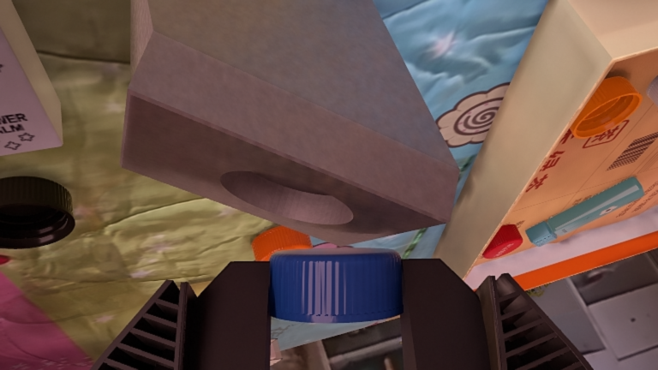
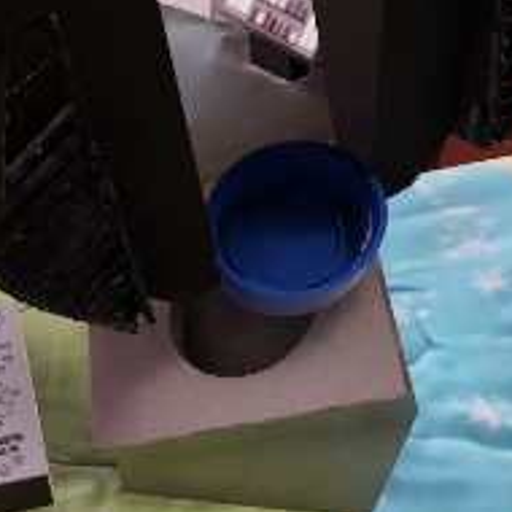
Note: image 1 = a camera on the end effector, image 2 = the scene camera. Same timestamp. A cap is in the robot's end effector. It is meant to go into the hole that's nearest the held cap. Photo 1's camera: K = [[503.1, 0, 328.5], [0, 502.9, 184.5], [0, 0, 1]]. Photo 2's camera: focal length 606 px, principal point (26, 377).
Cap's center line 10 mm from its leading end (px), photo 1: (335, 292)
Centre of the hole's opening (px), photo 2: (237, 307)
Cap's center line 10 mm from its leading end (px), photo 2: (289, 226)
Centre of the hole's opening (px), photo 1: (286, 200)
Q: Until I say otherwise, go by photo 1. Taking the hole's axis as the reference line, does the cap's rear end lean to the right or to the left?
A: Right
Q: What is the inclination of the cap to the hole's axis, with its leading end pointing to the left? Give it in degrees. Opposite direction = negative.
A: 16.7
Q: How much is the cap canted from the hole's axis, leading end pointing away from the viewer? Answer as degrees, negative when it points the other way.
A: -13.6
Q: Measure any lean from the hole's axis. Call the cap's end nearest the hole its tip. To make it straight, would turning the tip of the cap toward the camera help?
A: No
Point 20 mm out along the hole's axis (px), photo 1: (262, 279)
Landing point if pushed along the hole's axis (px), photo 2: (294, 266)
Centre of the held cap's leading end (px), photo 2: (283, 248)
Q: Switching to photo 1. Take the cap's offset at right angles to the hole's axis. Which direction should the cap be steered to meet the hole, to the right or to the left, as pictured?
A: It should be steered to the left.
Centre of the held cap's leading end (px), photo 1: (334, 250)
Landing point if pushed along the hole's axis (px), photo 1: (344, 215)
